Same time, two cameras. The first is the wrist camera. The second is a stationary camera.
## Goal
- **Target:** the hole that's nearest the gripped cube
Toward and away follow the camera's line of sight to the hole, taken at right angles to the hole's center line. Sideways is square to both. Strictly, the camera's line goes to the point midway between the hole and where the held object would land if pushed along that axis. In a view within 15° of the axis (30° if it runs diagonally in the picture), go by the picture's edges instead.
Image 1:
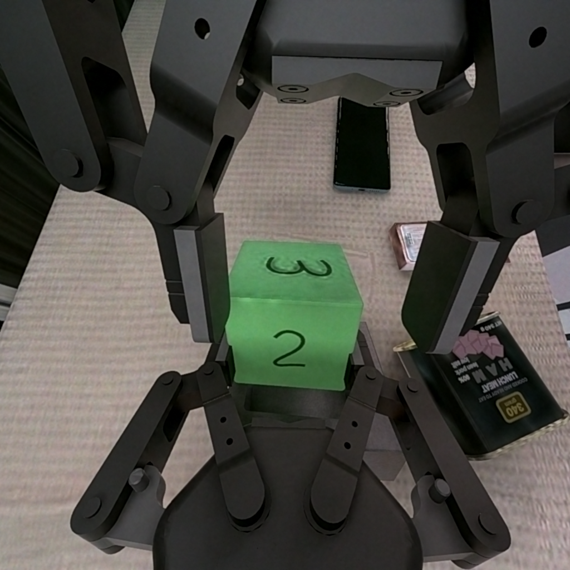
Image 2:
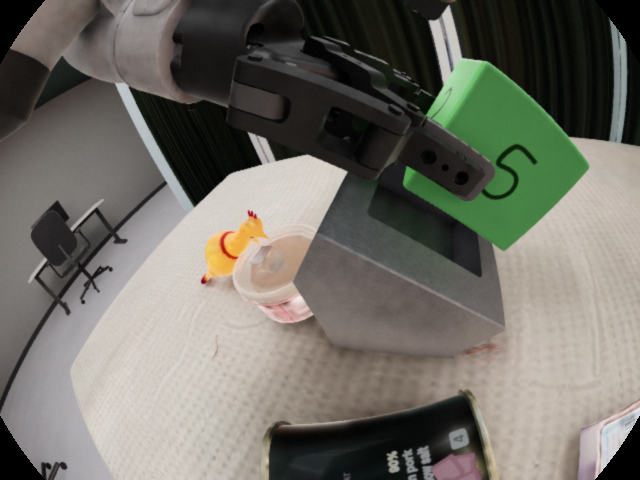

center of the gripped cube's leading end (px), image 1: (289, 345)
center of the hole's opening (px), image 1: (299, 366)
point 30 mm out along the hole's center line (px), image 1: (301, 338)
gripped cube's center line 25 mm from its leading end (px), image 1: (289, 320)
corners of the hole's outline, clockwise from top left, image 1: (257, 329), (341, 331), (359, 420), (241, 415)
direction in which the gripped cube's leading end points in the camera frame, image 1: [-0.01, 0.84, 0.54]
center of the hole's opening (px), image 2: (433, 208)
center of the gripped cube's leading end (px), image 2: (455, 188)
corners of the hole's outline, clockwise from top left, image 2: (385, 152), (471, 204), (486, 281), (367, 214)
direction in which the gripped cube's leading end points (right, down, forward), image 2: [-0.32, 0.59, 0.74]
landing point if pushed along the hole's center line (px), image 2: (441, 205)
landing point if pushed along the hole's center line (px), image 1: (288, 359)
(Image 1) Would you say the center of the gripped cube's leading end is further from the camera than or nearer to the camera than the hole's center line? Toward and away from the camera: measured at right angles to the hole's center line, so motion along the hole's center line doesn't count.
further
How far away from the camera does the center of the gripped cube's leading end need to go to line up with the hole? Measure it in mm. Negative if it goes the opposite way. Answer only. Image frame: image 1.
-6.5
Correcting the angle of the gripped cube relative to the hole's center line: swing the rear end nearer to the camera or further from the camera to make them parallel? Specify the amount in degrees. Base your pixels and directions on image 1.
0.7 deg nearer
